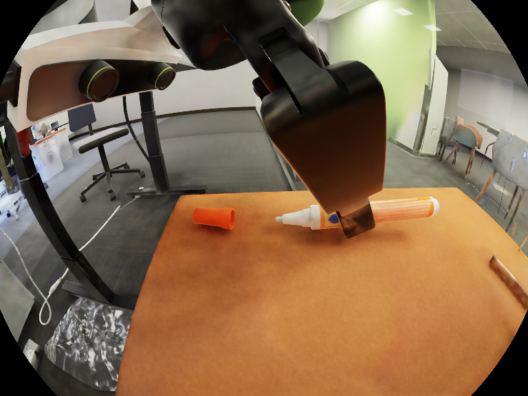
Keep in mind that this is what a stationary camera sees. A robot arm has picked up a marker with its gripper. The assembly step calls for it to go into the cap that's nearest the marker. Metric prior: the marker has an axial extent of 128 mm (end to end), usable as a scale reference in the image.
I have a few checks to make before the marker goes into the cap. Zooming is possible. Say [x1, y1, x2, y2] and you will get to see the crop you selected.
[210, 160, 320, 270]
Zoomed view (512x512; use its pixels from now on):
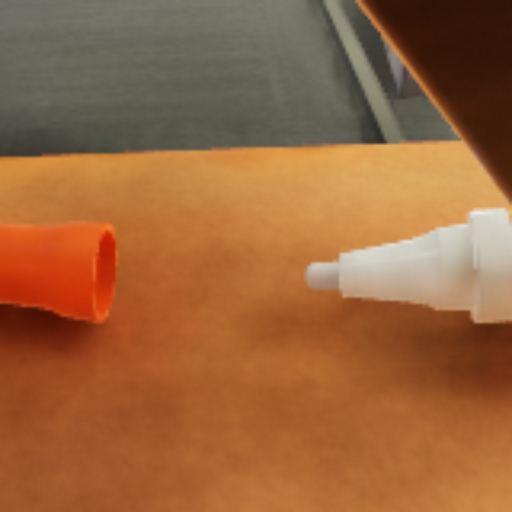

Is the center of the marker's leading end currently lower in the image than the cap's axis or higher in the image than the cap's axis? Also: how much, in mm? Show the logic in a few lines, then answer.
Leading end at [306, 277], cap at [105, 273]
Gap along the axis ≈ 29.5 mm
Pushed straight in, it lands at [105, 261]
Its miss has a component of 12.0 px toward the top of the picture
Scale that way ≈ 6.76 px/mm
Offset = 12.0 / 6.76 = 1.8 mm
Answer: 1.8 mm higher
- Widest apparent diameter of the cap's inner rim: 86 px
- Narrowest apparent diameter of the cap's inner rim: 20 px
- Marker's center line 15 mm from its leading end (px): [410, 271]
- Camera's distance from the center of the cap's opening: 13.7 cm
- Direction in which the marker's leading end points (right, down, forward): [-0.99, 0.06, 0.13]
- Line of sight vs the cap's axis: 76°
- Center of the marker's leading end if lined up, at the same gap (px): [305, 289]
